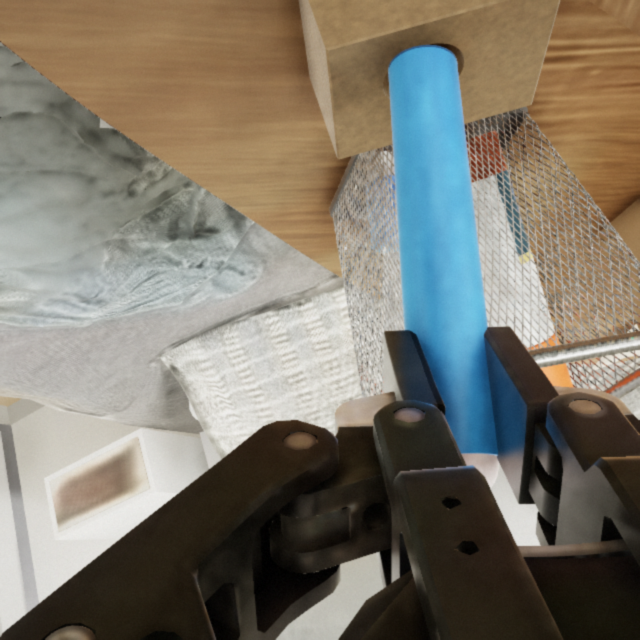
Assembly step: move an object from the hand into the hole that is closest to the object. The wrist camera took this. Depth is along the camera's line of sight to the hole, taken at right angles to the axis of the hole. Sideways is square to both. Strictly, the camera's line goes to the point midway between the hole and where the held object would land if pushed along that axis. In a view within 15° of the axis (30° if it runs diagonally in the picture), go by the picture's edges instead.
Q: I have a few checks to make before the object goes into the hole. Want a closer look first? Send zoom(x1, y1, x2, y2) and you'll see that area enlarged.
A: zoom(200, 0, 570, 370)
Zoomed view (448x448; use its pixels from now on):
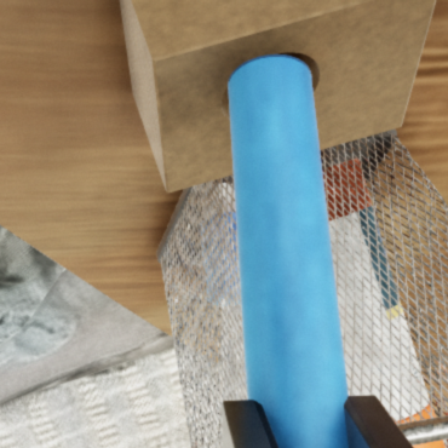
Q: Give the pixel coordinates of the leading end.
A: (269, 81)
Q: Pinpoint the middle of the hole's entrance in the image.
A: (270, 91)
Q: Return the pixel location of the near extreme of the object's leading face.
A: (259, 56)
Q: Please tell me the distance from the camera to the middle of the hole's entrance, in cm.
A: 21.8 cm
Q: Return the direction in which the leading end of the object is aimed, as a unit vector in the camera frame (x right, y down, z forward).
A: [-0.03, -0.95, 0.32]
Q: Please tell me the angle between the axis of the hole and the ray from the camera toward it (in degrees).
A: 54 degrees
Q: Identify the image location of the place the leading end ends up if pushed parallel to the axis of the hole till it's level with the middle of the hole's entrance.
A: (258, 54)
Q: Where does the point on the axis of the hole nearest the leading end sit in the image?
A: (281, 117)
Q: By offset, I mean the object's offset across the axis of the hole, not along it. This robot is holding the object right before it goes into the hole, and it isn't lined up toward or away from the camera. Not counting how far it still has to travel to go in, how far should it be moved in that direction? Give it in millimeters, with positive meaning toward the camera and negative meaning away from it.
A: -13.2 mm
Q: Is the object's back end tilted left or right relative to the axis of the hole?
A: left
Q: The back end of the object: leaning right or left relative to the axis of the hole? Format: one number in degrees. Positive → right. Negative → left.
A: -14
